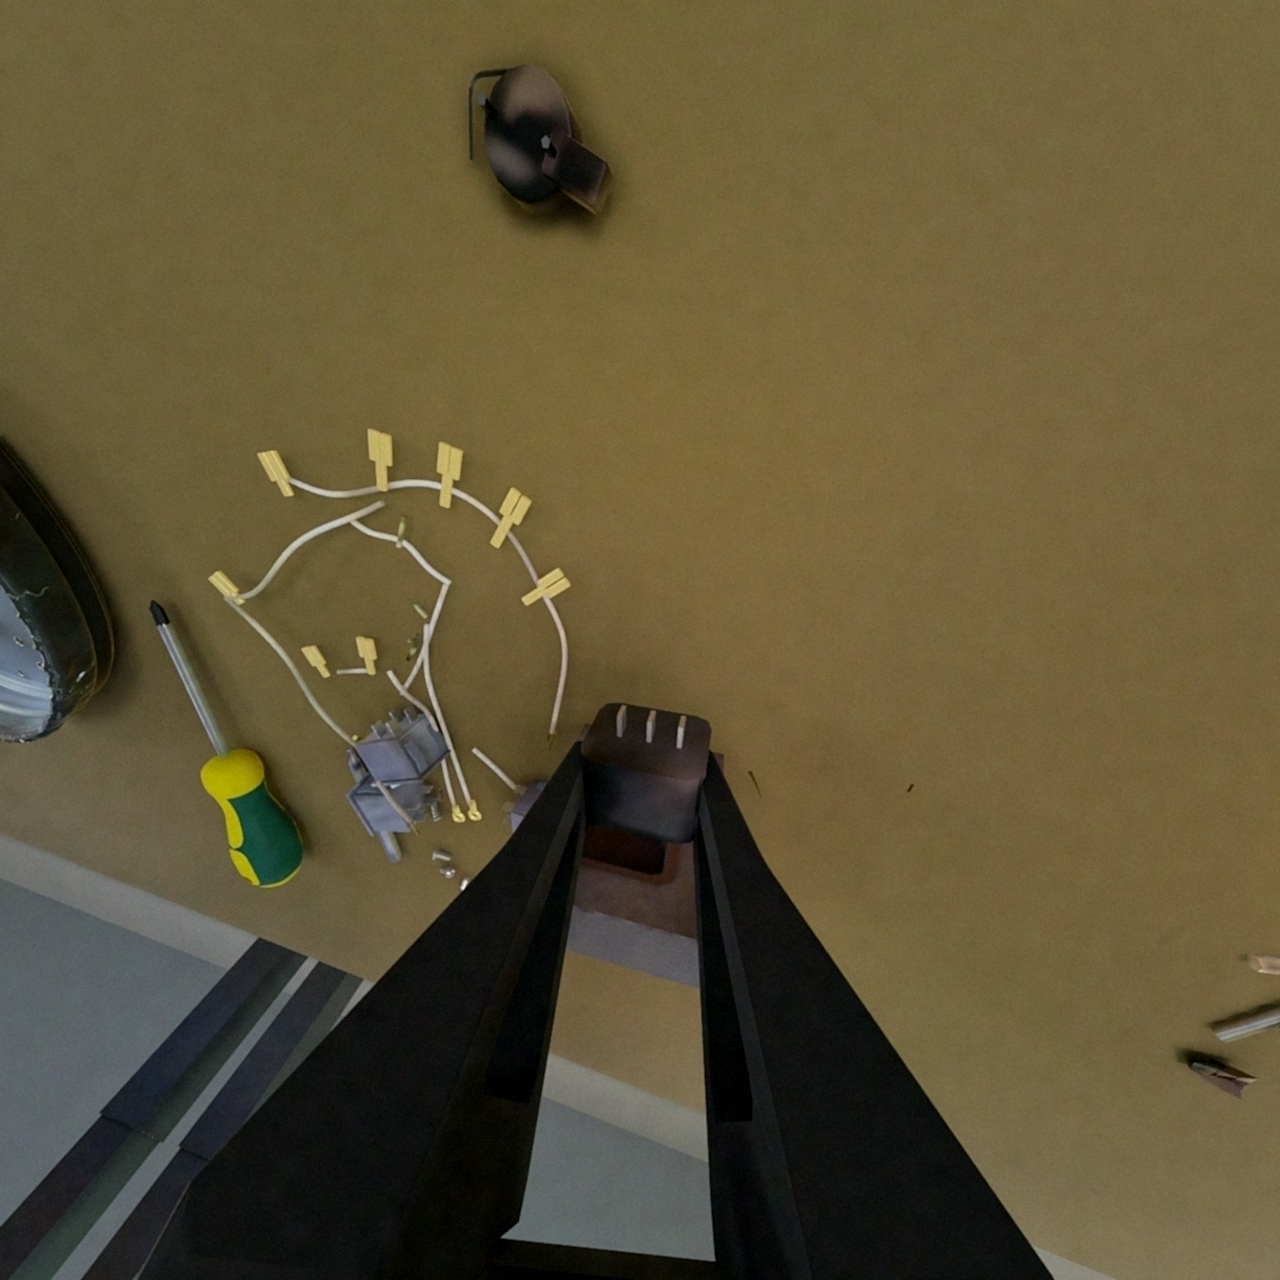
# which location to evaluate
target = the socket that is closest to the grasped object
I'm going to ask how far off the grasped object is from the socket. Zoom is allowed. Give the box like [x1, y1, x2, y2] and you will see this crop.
[430, 680, 860, 1110]
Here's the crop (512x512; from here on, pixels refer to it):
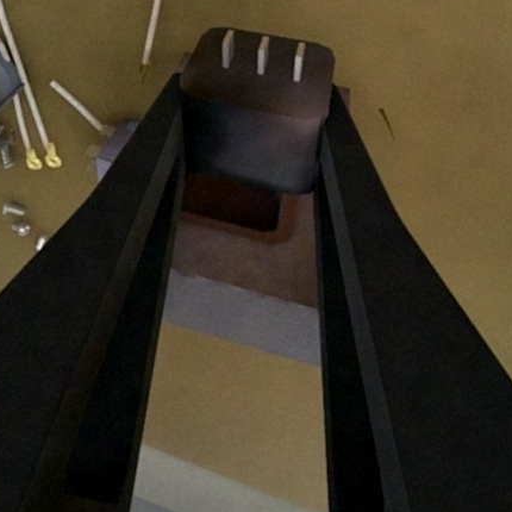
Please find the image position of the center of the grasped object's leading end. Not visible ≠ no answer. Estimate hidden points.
(256, 141)
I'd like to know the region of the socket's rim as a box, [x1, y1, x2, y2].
[163, 134, 290, 236]
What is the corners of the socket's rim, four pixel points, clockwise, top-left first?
(190, 134), (290, 159), (279, 236), (163, 205)
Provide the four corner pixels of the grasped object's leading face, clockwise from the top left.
(209, 93), (327, 117), (315, 200), (177, 167)
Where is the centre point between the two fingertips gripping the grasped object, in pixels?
(253, 93)
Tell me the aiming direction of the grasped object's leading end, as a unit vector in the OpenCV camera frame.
[-0.02, 0.87, 0.50]
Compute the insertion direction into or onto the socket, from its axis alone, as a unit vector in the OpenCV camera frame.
[-0.12, 0.86, 0.50]
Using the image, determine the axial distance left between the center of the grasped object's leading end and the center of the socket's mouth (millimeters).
36.1
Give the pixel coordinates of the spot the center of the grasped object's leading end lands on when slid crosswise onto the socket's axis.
(245, 88)
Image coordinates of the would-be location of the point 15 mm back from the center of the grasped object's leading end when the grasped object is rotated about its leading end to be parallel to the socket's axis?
(266, 91)
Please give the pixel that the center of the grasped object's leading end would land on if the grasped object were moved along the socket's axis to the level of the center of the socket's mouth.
(239, 235)
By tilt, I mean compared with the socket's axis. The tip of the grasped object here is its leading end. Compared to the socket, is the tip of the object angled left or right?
Right.
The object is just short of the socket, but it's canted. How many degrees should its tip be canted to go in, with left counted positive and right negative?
+5.5°
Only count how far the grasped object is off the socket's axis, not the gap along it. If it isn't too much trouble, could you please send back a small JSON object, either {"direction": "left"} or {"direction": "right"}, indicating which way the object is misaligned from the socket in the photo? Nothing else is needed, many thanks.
{"direction": "right"}
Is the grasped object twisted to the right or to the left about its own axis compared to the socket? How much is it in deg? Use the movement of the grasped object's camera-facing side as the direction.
2.8° left
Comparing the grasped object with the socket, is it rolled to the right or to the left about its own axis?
left
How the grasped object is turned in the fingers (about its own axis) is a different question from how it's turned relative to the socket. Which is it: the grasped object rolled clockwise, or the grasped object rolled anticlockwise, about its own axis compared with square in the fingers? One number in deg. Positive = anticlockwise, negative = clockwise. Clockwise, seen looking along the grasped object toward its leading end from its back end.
-10.5
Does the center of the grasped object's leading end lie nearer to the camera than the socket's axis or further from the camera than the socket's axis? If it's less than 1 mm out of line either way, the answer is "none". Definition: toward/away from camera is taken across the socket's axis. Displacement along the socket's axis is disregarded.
nearer
